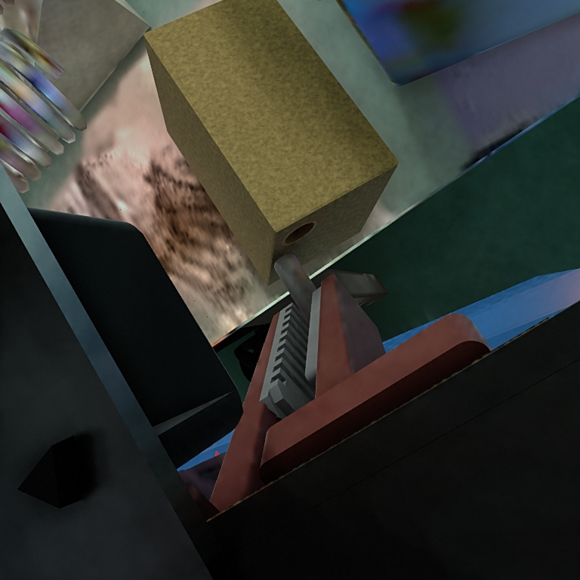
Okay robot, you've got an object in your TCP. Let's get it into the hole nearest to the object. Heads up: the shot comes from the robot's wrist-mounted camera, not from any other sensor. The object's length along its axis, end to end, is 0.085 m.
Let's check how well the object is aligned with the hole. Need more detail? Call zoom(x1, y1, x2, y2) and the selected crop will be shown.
zoom(200, 190, 320, 310)
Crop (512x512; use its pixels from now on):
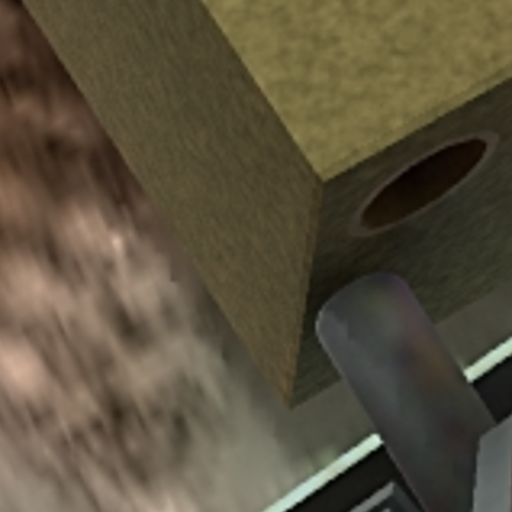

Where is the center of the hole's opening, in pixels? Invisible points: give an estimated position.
(423, 184)

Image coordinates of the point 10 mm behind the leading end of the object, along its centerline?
(436, 421)

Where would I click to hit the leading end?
(346, 289)

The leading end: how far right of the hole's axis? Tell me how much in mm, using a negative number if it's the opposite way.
-7.4

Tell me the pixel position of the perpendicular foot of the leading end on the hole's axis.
(430, 194)

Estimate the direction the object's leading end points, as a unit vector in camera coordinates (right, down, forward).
[-0.55, -0.81, 0.19]

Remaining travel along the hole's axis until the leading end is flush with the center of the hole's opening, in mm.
0.7 mm

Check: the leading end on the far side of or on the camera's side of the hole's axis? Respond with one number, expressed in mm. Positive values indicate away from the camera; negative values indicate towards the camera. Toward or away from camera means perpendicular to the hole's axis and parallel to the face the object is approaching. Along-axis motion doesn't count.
7.1

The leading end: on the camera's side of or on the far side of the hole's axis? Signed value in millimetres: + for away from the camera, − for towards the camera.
7.1

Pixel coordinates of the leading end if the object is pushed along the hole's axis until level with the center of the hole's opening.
(340, 279)
